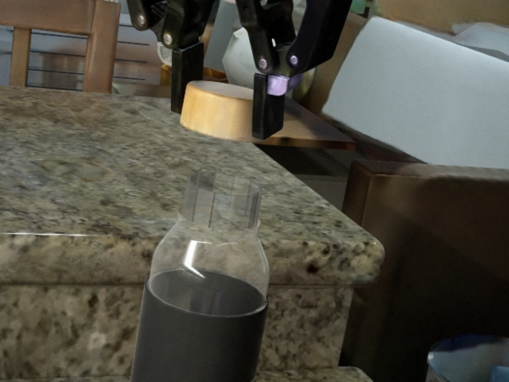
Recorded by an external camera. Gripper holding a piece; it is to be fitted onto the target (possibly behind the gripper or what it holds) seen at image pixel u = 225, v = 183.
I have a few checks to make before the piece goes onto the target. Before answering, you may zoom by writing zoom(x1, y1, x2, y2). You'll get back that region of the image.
zoom(110, 60, 260, 210)
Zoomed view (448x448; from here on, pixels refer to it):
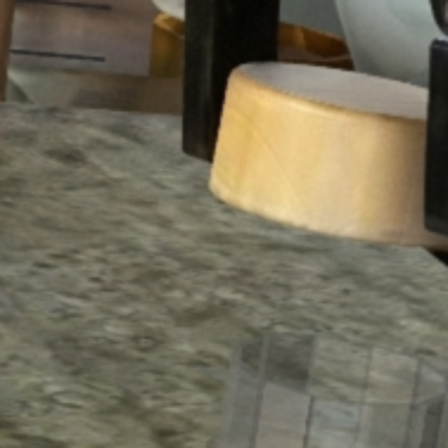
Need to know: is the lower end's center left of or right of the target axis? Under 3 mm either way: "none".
left
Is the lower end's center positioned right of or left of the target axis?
left
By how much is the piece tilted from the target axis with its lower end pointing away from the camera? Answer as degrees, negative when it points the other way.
-2.9
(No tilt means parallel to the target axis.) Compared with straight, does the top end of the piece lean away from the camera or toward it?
away
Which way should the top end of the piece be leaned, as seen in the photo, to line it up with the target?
Left
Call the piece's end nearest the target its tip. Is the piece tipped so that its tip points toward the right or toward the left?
Its tip points toward the left.
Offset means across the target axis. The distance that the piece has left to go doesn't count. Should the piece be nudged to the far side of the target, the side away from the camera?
No
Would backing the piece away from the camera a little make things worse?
Yes
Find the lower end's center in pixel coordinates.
(339, 213)
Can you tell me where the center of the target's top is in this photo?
(343, 368)
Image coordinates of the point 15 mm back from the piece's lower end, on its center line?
(354, 134)
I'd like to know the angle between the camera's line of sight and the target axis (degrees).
73.8
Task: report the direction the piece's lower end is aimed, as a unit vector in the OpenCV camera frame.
[-0.19, 0.95, 0.23]
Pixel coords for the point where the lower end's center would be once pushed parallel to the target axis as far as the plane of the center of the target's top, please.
(316, 354)
